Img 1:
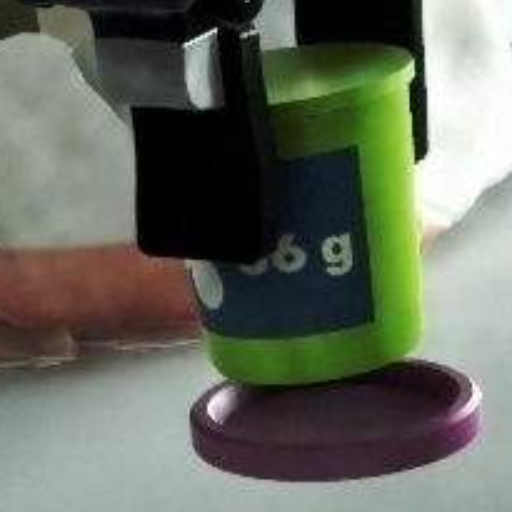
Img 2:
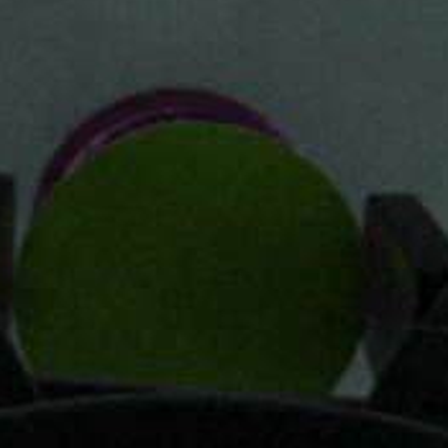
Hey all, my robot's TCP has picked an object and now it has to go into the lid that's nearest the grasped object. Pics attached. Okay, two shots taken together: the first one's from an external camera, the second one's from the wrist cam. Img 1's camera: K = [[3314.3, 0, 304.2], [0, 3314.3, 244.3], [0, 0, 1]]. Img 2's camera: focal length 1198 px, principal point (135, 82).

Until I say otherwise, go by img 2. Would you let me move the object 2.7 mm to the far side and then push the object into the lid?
No. Tilt the object's tail end 4 deg to the far side, pivoting on its leading end. Then make that move, and push it straight in.
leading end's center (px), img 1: (317, 351)
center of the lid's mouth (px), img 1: (334, 397)
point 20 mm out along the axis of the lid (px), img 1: (325, 280)
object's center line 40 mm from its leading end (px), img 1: (283, 115)
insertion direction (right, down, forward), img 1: [0.07, 0.97, 0.24]
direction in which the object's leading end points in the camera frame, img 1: [0.14, 0.96, 0.23]
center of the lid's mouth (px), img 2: (173, 226)
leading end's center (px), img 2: (179, 223)
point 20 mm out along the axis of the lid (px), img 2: (175, 262)
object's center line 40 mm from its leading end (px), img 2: (179, 288)
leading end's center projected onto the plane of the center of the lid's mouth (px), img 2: (178, 211)
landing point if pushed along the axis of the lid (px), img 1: (321, 395)
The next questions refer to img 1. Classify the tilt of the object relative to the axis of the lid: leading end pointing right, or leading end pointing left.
right
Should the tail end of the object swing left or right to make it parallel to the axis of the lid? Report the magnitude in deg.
right, 4 deg
